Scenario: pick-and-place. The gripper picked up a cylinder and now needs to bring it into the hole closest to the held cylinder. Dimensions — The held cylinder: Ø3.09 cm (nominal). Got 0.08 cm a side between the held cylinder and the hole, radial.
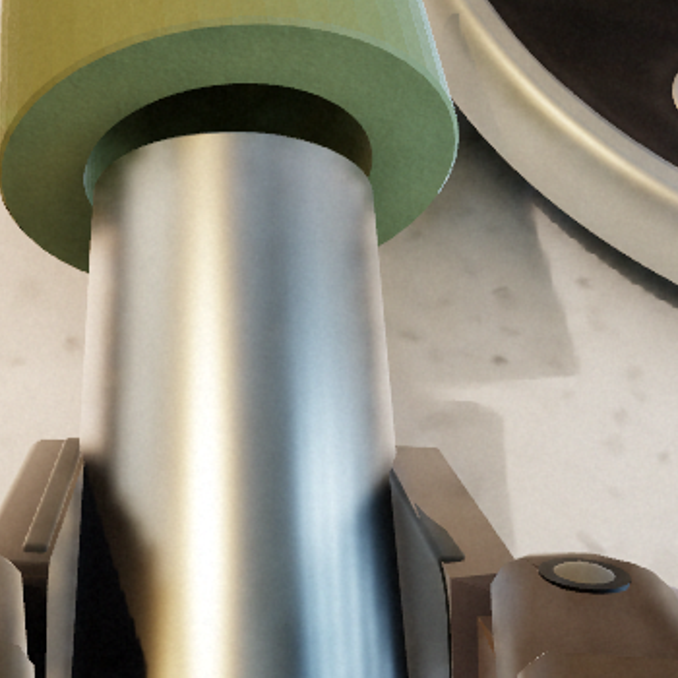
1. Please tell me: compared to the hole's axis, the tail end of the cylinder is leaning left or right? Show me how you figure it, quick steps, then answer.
Leading end at x=232, y=198
30 mm back along its center line: x=236, y=481
If it were straight, that would be at x=266, y=465
The difference has a component of 31.6 px left
At about 10.43 px/mm, that's 31.6 / 10.43 = 3.0 mm
Its tail end leans asin(3.0 / 30) = 6° that way, so its leading end points right
Final answer: left

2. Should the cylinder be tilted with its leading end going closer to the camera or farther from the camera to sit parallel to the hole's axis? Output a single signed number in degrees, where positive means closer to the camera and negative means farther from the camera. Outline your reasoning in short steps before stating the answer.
If it were straight, the cylinder would be seen about 56° from end-on
It's seen about 64° from end-on
Its tail end leans 64 - 56 = 8° farther from the camera, so its leading end points closer to the camera
Final answer: -8

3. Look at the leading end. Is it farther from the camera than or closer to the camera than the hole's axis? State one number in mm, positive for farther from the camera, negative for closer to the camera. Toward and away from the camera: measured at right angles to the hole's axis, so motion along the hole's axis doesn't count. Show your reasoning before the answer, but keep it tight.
Leading end at x=232, y=198, hole at x=228, y=174
Gap along the axis ≈ 2.9 mm
Pushed straight in, it lands at x=229, y=176
Its miss has a component of 1.4 px farther from the camera
Scale that way ≈ 5.11 px/mm
Offset = 1.4 / 5.11 = 0.3 mm
Final answer: 0.3

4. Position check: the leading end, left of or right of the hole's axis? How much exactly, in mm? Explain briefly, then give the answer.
Leading end at x=232, y=198, hole at x=228, y=174
Gap along the axis ≈ 2.9 mm
Pushed straight in, it lands at x=229, y=176
Its miss has a component of 0.8 px right
Scale that way ≈ 8.86 px/mm
Offset = 0.8 / 8.86 = 0.1 mm
Final answer: 0.1 mm right
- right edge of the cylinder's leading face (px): x=372, y=194
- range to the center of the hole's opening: 14.7 cm
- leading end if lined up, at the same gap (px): x=231, y=196
